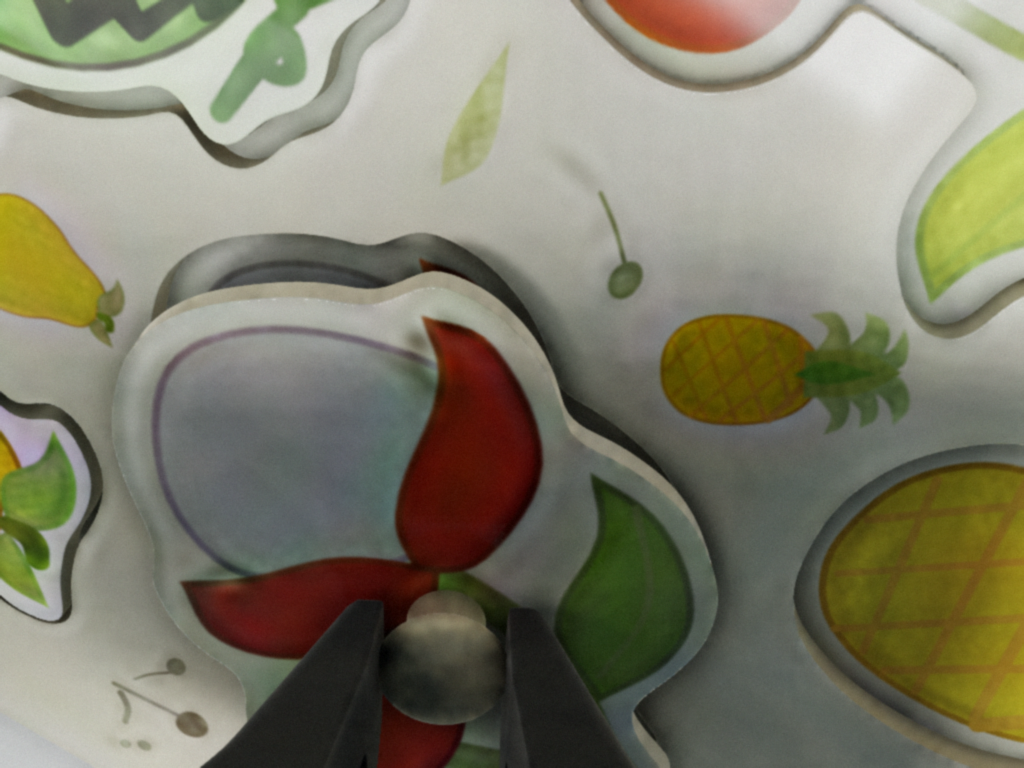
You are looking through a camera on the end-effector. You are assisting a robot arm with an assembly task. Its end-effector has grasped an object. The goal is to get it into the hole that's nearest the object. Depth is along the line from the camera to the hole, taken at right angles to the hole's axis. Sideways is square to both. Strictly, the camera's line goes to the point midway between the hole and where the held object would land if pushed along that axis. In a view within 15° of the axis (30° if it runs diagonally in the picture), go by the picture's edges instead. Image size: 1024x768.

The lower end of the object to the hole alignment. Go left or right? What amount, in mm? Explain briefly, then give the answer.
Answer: Leading end at x=438, y=572, hole at x=426, y=528
Gap along the axis ≈ 8.1 mm
Pushed straight in, it lands at x=455, y=529
Its miss has a component of 26.8 px right
Scale that way ≈ 8.92 px/mm
Offset = 26.8 / 8.92 = 3.0 mm
So: 3.0 mm left
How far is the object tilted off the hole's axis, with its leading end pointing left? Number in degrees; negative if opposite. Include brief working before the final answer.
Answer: Leading end at x=438, y=572
10 mm back along its center line: x=432, y=634
If it were straight, that would be at x=414, y=632
The difference has a component of 17.6 px right
At about 10.24 px/mm, that's 17.6 / 10.24 = 1.7 mm
Its tail end leans asin(1.7 / 10) = 10° that way, so its leading end points left
So: 10
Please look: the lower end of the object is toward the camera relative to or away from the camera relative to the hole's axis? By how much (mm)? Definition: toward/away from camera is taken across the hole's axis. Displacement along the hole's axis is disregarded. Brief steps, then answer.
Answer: Leading end at x=438, y=572, hole at x=426, y=528
Gap along the axis ≈ 8.1 mm
Pushed straight in, it lands at x=455, y=529
Its miss has a component of 9.5 px toward the camera
Scale that way ≈ 7.24 px/mm
Offset = 9.5 / 7.24 = 1.3 mm
So: 1.3 mm toward
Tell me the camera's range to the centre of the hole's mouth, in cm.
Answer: 12.8 cm
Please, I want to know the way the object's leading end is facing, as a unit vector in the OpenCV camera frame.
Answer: [0.00, -0.45, 0.89]
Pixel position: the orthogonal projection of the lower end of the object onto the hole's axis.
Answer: x=408, y=570
